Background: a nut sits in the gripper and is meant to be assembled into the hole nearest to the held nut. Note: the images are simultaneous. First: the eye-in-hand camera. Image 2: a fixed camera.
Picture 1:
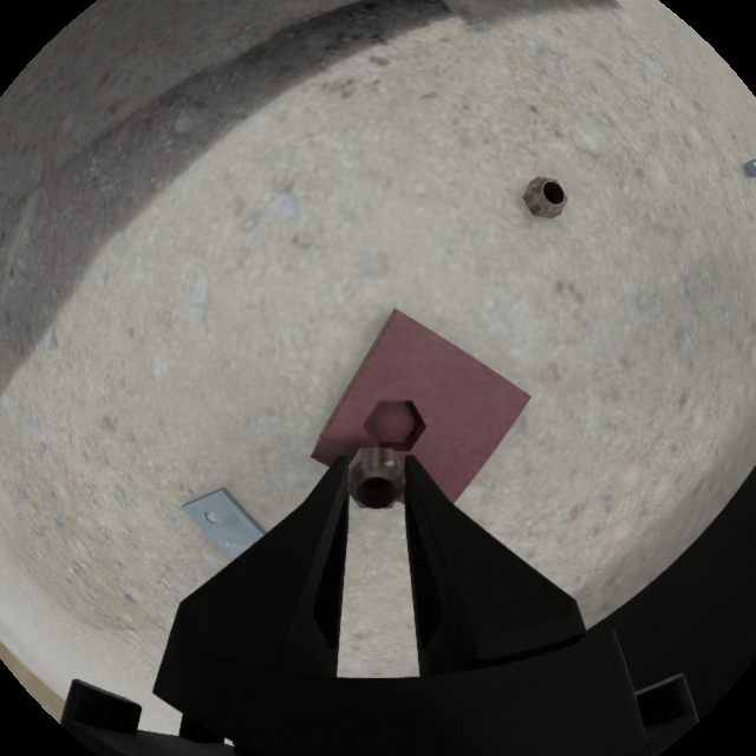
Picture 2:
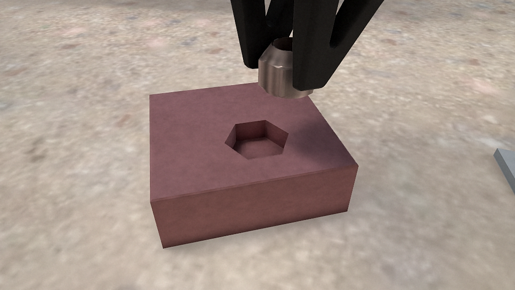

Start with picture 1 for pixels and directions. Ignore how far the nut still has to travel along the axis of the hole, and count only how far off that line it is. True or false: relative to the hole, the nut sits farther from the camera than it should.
True
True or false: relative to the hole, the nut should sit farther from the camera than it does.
False
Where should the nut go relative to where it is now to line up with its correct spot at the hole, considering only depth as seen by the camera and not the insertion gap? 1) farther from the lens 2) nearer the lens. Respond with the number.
2
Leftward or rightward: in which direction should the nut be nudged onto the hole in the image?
Rightward
